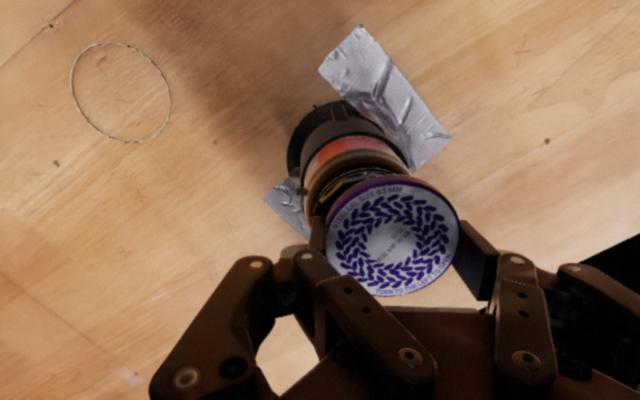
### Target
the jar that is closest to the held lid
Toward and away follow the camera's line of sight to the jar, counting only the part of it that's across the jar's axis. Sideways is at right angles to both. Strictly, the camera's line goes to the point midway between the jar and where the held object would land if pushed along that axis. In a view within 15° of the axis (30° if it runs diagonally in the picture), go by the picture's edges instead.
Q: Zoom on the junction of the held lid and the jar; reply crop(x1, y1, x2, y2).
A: crop(260, 100, 490, 330)
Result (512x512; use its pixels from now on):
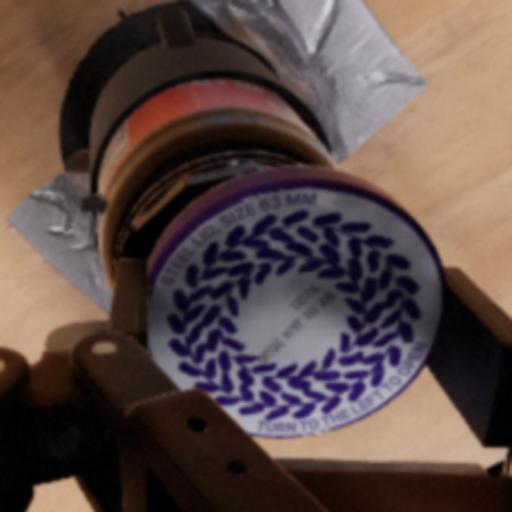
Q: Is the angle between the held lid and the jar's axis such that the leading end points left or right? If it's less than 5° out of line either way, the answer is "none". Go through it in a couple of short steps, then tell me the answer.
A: Leading end at (284, 298)
10 mm back along its center line: (293, 323)
If it were straight, that would be at (294, 321)
The difference has a component of 2.2 px left
At about 4.71 px/mm, that's 2.2 / 4.71 = 0.5 mm
Its back end leans asin(0.5 / 10) = 3° that way, so its leading end points right
Answer: none
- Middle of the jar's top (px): (244, 290)
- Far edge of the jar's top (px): (283, 386)
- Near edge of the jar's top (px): (199, 181)
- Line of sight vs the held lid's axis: 34°
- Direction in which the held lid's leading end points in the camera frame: [0.01, -0.44, 0.90]
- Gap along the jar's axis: 5.3 mm
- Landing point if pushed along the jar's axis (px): (279, 287)
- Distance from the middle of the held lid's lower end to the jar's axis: 8.2 mm
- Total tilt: 3°
